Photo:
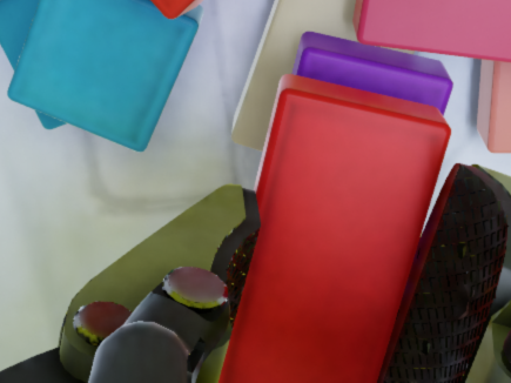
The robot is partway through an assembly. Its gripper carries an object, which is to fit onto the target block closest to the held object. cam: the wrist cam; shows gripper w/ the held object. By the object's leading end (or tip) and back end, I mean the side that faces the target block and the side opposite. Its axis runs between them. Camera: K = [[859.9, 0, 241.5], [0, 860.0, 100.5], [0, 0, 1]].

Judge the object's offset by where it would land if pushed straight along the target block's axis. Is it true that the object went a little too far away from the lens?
Yes
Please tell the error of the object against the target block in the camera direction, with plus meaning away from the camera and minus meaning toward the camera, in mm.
+1 mm
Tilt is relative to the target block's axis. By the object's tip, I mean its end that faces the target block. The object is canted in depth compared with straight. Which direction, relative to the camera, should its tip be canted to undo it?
Toward the camera
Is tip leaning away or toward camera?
away
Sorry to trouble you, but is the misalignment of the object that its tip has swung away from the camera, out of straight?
Yes
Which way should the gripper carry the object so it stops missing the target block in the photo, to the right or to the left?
It should carry it to the right.
